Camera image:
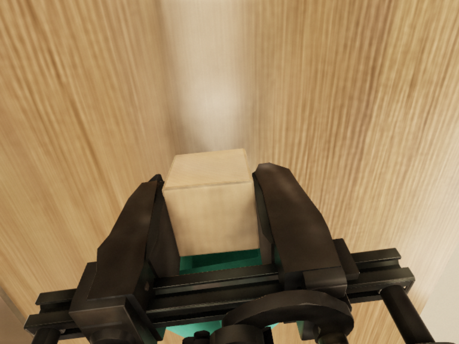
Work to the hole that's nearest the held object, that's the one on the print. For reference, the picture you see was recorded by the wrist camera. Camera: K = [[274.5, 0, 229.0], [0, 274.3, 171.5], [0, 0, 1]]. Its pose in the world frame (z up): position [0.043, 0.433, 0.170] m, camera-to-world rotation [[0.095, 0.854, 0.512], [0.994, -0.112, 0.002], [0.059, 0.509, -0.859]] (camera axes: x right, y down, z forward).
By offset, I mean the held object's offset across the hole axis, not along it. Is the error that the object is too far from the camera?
No

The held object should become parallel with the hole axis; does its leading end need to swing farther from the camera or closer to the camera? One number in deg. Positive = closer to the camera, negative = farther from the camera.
-6

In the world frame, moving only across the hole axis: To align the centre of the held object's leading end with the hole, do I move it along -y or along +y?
-y

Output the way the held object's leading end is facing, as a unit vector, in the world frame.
[0.99, 0.01, 0.12]

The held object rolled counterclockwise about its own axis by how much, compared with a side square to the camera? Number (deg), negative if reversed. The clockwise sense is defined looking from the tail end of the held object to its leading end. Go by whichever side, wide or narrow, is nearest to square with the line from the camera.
-6

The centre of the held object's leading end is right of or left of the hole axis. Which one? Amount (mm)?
1.7 mm right

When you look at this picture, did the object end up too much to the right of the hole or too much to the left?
right

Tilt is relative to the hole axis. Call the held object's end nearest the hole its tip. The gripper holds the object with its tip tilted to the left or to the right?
The tip is tilted to the left.

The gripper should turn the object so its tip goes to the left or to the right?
So the tip goes to the right.

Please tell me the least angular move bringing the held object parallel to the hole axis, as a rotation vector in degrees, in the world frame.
[-1, 7, 5]

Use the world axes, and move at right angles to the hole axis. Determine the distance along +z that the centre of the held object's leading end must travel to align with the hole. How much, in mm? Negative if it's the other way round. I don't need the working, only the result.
-1.3
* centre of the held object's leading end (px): (219, 229)
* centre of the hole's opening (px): (217, 235)
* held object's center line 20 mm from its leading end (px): (213, 187)
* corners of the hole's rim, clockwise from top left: (184, 219), (249, 207), (258, 256), (177, 271)
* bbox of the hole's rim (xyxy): [177, 207, 258, 271]
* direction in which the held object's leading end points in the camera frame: [0.11, 0.91, 0.41]
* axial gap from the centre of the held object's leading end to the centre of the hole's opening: 4.3 mm
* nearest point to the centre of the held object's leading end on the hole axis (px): (215, 228)
